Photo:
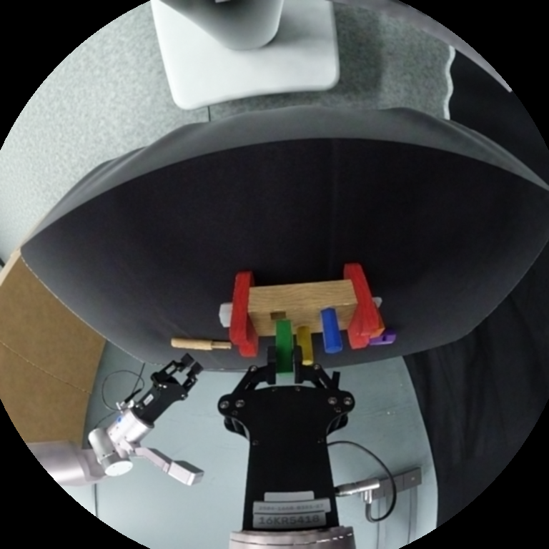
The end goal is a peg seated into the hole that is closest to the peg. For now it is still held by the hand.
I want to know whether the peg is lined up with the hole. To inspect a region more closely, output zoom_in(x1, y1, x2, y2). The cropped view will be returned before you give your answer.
zoom_in(220, 280, 320, 380)
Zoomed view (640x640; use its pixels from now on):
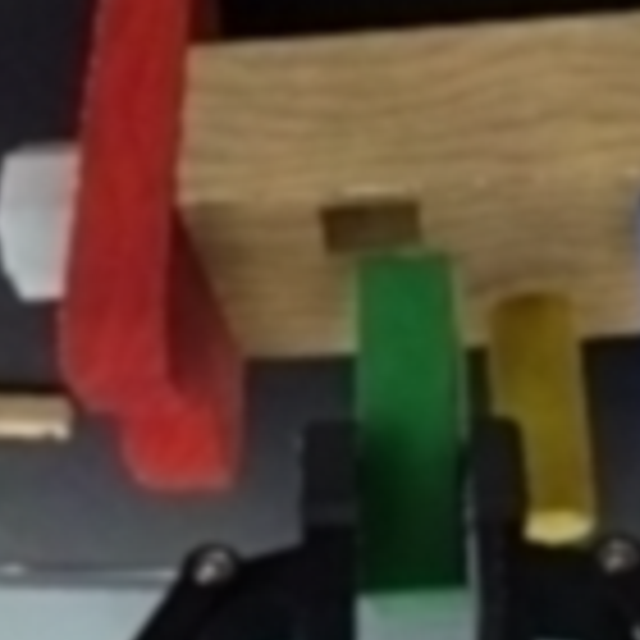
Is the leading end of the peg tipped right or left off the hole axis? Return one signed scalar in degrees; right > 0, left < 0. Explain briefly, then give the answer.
Leading end at (409, 273)
50 mm back along its center line: (418, 579)
If it were straight, that would be at (418, 578)
The difference has a component of 0.4 px right
At about 7.06 px/mm, that's 0.4 / 7.06 = 0.1 mm
Its back end leans asin(0.1 / 50) = 0° that way
So: 0
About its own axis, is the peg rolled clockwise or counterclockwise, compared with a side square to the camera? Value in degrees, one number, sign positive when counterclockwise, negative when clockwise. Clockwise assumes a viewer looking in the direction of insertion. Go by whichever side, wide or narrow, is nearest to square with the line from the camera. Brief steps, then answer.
Across its leading end, its midline runs from (362, 278) to (455, 268)
Square to the camera, that would run from (361, 275) to (456, 271)
So it's rolled about 8° counterclockwise
So: 8
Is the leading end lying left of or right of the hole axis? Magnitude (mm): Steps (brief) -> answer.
Leading end at (409, 273), hole at (372, 230)
Gap along the axis ≈ 4.3 mm
Pushed straight in, it lands at (408, 250)
Its miss has a component of 35.3 px right
Scale that way ≈ 6.31 px/mm
Offset = 35.3 / 6.31 = 5.6 mm
So: 5.6 mm right
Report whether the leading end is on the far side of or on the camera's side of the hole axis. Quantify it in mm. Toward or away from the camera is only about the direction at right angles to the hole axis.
6.7 mm to the far side
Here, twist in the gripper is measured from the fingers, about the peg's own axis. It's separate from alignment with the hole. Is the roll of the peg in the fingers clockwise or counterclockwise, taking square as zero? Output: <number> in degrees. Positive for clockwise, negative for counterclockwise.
-9
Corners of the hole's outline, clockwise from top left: (316, 208), (418, 201), (425, 250), (329, 256)
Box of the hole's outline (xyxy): [316, 201, 425, 256]
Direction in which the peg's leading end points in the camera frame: [-0.01, -0.76, 0.65]
